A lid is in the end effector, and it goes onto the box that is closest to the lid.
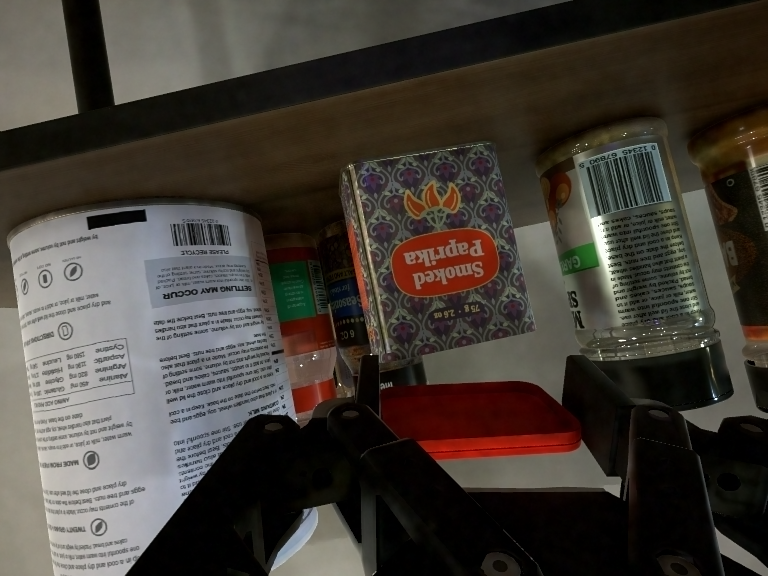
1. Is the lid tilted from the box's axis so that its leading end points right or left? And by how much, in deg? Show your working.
Leading end at (470, 406)
10 mm back along its center line: (470, 433)
If it were straight, that would be at (477, 435)
The difference has a component of 6.2 px left
At about 2.92 px/mm, that's 6.2 / 2.92 = 2.1 mm
Its tail end leans asin(2.1 / 10) = 12° that way, so its leading end points right
Answer: Right, 12 deg

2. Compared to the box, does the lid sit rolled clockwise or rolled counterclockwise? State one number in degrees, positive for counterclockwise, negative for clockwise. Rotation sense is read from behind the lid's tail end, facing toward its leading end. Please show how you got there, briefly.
Across its leading end, its midline runs from (380, 410) to (558, 401)
Matched to the box, that would run from (380, 411) to (557, 400)
So it's rolled about 2° counterclockwise
Answer: 2

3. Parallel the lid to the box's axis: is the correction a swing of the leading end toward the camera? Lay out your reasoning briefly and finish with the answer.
Leading end at (470, 406)
10 mm back along its center line: (470, 433)
If it were straight, that would be at (477, 435)
The difference has a component of 1.7 px away from the camera
At about 0.76 px/mm, that's 1.7 / 0.76 = 2.2 mm
Its tail end leans asin(2.2 / 10) = 13° that way, so its leading end points toward the camera
Answer: No

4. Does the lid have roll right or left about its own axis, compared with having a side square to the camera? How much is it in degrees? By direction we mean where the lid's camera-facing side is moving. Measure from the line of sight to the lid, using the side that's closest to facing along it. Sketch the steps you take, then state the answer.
Across its leading end, its midline runs from (380, 410) to (558, 401)
Square to the camera, that would run from (381, 400) to (566, 412)
So it's rolled about 16° right
Answer: Right, 16 deg

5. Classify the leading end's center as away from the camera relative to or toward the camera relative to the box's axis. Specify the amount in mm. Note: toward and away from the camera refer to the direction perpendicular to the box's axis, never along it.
Unclear from this view: somewhere between 37.0 mm toward and 11.0 mm toward. A closer look or another angle would help.

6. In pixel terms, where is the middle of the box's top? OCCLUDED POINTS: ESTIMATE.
(449, 345)

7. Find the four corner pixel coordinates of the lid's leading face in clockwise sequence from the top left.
(375, 386), (533, 379), (591, 431), (386, 442)

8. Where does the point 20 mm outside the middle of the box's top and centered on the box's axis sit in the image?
(460, 392)

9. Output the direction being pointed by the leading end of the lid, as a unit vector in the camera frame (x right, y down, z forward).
[-0.01, -0.99, -0.16]

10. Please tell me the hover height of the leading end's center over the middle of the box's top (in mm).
19.7 mm

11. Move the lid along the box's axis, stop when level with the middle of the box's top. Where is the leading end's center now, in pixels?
(458, 349)

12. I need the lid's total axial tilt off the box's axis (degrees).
18 deg
